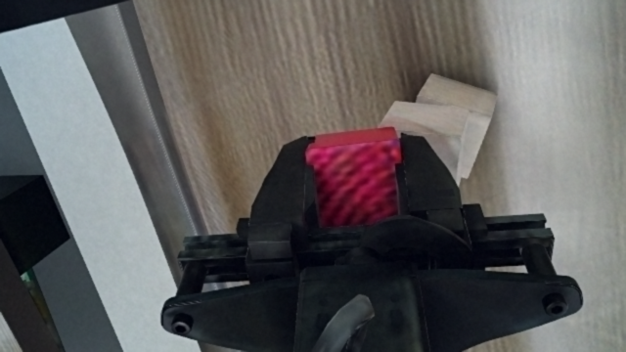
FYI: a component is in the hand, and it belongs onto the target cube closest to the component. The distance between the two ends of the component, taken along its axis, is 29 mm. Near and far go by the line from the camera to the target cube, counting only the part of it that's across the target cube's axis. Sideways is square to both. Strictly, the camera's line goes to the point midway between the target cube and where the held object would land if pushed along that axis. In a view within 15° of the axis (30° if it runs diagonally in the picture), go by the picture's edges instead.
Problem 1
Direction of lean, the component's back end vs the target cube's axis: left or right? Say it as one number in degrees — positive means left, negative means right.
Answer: -8

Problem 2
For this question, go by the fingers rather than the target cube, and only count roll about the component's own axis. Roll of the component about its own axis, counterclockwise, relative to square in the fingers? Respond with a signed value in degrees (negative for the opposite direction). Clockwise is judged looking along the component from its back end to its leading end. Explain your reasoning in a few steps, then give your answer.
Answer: Across its leading end, its midline runs from [318, 174] to [398, 166]
Square in the fingers, that would run from [318, 173] to [398, 167]
So it's rolled about 2° counterclockwise
So: 2

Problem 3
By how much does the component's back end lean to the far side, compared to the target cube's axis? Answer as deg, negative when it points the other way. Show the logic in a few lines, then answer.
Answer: Leading end at [358, 170]
20 mm back along its center line: [357, 184]
If it were straight, that would be at [341, 196]
The difference has a component of 16.7 px to the near side
At about 2.62 px/mm, that's 16.7 / 2.62 = 6.4 mm
Its back end leans asin(6.4 / 20) = 19° that way, so its leading end points to the far side
So: -19

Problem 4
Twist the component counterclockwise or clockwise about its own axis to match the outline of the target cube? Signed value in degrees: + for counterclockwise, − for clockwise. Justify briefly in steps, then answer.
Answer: Across its leading end, its midline runs from [318, 174] to [398, 166]
Matched to the target cube, that would run from [318, 168] to [398, 173]
So it's rolled about 10° counterclockwise
So: -10

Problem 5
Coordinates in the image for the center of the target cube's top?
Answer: [415, 169]

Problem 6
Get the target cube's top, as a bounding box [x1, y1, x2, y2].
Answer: [373, 126, 461, 210]

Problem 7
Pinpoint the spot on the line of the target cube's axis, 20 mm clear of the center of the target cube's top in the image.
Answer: [404, 194]

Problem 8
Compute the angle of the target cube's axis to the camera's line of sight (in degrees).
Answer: 28

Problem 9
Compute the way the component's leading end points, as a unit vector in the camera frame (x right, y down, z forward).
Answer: [0.09, -0.23, 0.97]

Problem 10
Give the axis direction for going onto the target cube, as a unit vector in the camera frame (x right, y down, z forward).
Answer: [0.34, -0.43, 0.84]

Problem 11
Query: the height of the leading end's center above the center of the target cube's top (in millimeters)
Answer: 13.0

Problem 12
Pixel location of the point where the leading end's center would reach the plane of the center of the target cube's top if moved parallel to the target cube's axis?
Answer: [367, 155]

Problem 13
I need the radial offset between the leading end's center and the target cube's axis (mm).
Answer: 18.2
